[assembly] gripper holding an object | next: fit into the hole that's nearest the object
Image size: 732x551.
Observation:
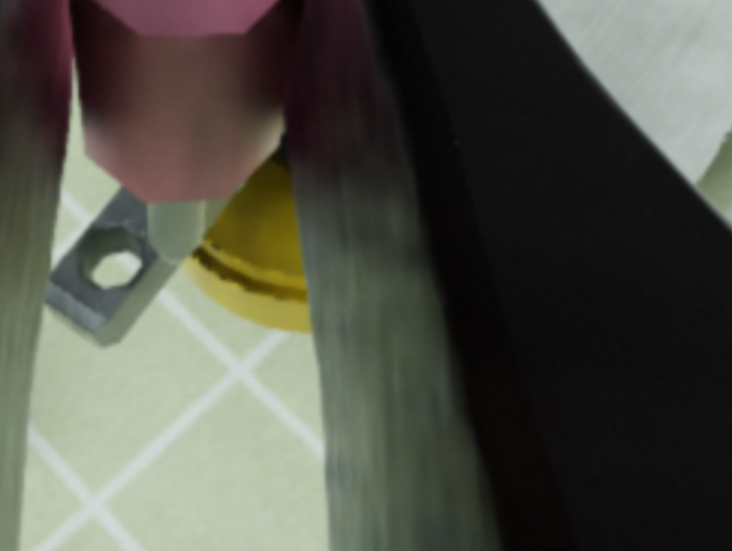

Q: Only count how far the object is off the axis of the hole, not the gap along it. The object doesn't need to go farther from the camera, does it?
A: Yes, it does.
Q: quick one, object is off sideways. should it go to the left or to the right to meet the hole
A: to the left
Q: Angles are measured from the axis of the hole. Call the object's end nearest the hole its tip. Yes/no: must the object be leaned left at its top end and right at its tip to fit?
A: yes
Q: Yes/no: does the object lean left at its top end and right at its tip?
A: no
